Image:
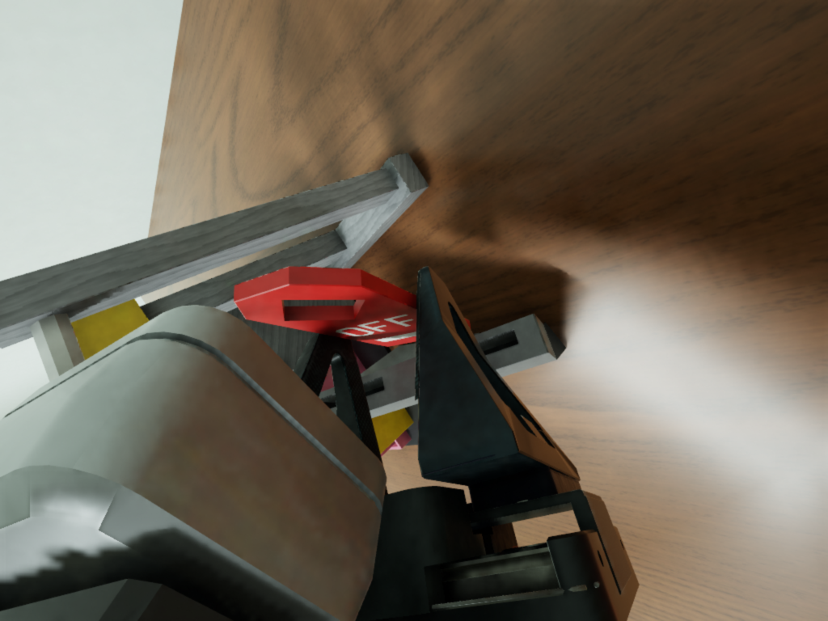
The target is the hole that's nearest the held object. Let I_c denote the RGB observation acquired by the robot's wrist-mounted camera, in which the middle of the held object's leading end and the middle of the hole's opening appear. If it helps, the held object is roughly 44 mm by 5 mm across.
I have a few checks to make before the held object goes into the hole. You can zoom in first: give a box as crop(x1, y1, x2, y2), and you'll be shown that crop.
crop(160, 120, 600, 560)
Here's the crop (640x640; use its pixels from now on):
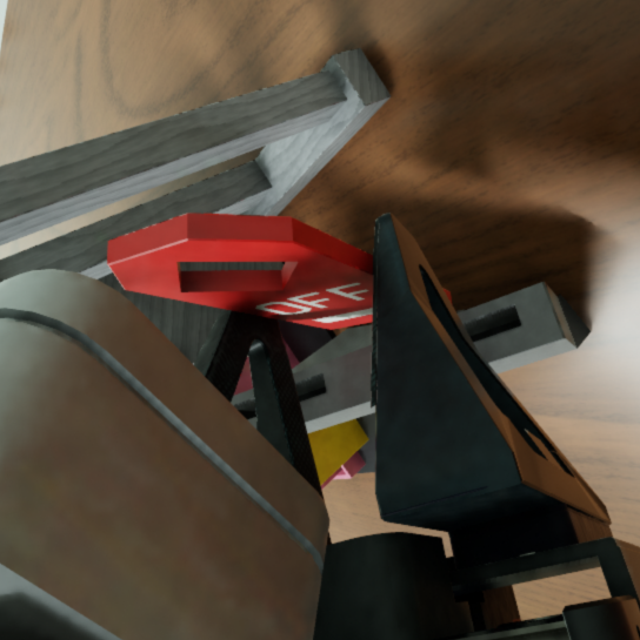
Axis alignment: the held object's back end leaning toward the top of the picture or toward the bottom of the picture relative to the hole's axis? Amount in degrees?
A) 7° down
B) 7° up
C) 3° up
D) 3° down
D
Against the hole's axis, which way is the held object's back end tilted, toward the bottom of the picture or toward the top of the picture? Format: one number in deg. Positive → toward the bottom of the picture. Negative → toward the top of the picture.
3
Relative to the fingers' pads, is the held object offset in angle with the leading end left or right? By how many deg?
right, 2°
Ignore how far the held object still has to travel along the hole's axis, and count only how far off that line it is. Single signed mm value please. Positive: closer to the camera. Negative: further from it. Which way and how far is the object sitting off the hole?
-21.3
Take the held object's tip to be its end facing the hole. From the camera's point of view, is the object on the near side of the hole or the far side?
The far side.
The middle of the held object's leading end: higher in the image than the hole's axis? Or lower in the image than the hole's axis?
higher
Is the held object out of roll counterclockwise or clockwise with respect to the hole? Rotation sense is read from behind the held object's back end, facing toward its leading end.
clockwise
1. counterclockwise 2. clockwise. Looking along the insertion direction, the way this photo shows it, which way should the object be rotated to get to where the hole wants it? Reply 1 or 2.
1
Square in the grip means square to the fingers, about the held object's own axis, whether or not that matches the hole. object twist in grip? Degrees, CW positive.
+12°
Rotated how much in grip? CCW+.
-12°
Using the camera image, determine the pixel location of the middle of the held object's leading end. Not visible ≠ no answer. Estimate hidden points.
[387, 311]
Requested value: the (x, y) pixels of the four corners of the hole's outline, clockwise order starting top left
[379, 352], [514, 303], [521, 325], [384, 372]
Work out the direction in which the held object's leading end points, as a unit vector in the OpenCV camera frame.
[0.47, 0.19, 0.86]
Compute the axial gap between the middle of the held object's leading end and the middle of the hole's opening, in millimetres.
2.7 mm
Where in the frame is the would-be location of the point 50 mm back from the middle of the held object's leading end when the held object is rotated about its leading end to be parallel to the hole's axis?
[299, 274]
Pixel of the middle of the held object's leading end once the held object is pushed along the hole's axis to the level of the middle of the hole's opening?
[391, 313]
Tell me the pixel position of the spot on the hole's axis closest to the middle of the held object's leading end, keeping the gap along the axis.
[443, 338]
